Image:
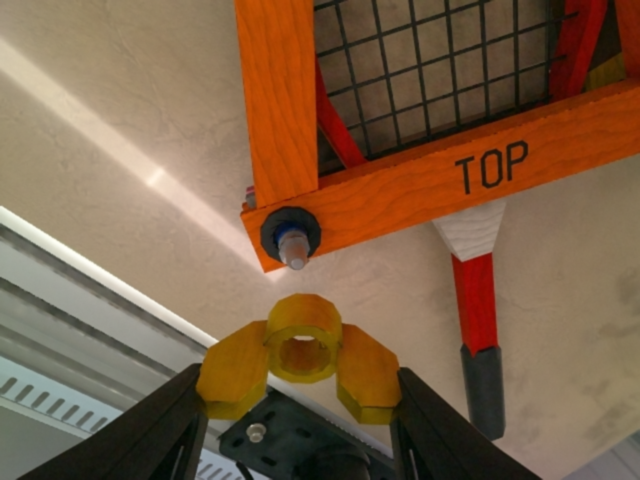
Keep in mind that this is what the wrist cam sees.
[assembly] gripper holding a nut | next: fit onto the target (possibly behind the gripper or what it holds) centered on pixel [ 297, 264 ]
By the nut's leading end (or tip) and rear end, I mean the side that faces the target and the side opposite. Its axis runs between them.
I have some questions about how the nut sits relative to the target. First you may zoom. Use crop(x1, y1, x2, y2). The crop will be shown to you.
crop(220, 200, 440, 420)
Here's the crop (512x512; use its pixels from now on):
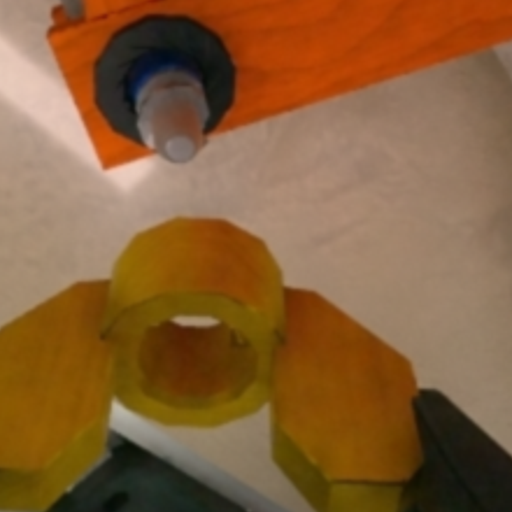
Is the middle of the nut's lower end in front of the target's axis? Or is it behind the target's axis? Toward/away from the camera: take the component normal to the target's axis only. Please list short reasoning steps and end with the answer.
Leading end at [197, 282], target at [180, 149]
Gap along the axis ≈ 24.9 mm
Pushed straight on, it lands at [178, 184]
Its miss has a component of 33.8 px away from the viewer
Scale that way ≈ 5.46 px/mm
Offset = 33.8 / 5.46 = 6.2 mm
Answer: behind
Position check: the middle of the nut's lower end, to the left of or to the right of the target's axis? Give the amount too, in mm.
left, 1.3 mm
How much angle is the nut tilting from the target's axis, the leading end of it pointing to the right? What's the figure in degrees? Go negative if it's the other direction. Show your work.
Leading end at [197, 282]
30 mm back along its center line: [186, 489]
If it were straight, that would be at [233, 473]
The difference has a component of 50.3 px to the left
At about 10.17 px/mm, that's 50.3 / 10.17 = 4.9 mm
Its rear end leans asin(4.9 / 30) = 9° that way, so its leading end points to the right
Answer: +9
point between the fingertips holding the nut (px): [191, 425]
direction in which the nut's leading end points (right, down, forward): [0.00, -0.48, 0.88]
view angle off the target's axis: 29°
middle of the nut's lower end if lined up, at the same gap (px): [199, 243]
